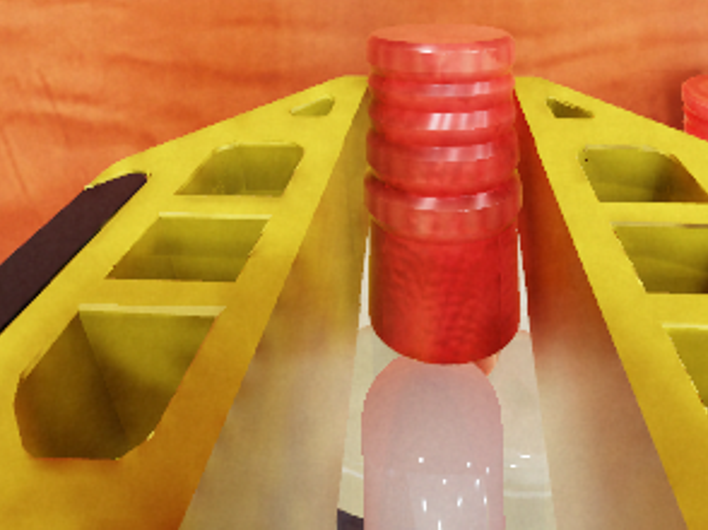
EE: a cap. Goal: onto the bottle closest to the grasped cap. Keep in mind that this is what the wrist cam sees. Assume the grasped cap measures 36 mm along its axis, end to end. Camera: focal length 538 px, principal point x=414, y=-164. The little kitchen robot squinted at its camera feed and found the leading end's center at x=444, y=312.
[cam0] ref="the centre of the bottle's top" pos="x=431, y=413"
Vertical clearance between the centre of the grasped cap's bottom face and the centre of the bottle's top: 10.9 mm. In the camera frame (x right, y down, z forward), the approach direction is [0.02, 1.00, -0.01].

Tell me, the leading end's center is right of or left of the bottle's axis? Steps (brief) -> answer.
Leading end at x=444, y=312, bottle at x=431, y=413
Gap along the axis ≈ 10.9 mm
Pushed straight on, it lands at x=446, y=392
Its miss has a component of 15.1 px right
Scale that way ≈ 7.43 px/mm
Offset = 15.1 / 7.43 = 2.0 mm
Answer: Right
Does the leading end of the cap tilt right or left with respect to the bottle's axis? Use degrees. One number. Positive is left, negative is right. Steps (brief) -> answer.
Leading end at x=444, y=312
30 mm back along its center line: x=440, y=78
If it were straight, that would be at x=438, y=93
The difference has a component of 3.2 px right
At about 6.98 px/mm, that's 3.2 / 6.98 = 0.5 mm
Its rear end leans asin(0.5 / 30) = 1° that way, so its leading end points left
Answer: 1
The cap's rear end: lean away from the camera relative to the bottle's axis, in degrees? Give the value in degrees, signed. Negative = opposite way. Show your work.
If it were straight, the cap would be seen about 49° from end-on
It's seen about 61° from end-on
Its rear end leans 61 - 49 = 12° away from the camera, so its leading end points toward the camera
Answer: 12
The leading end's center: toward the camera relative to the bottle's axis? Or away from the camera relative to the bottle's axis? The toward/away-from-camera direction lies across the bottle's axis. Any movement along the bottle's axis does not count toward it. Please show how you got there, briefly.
Leading end at x=444, y=312, bottle at x=431, y=413
Gap along the axis ≈ 10.9 mm
Pushed straight on, it lands at x=446, y=392
Its miss has a component of 20.2 px away from the camera
Scale that way ≈ 7.76 px/mm
Offset = 20.2 / 7.76 = 2.6 mm
Answer: Away
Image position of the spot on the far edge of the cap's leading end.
x=441, y=269
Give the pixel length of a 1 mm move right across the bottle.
7.6
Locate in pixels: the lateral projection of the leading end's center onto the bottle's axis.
x=429, y=330
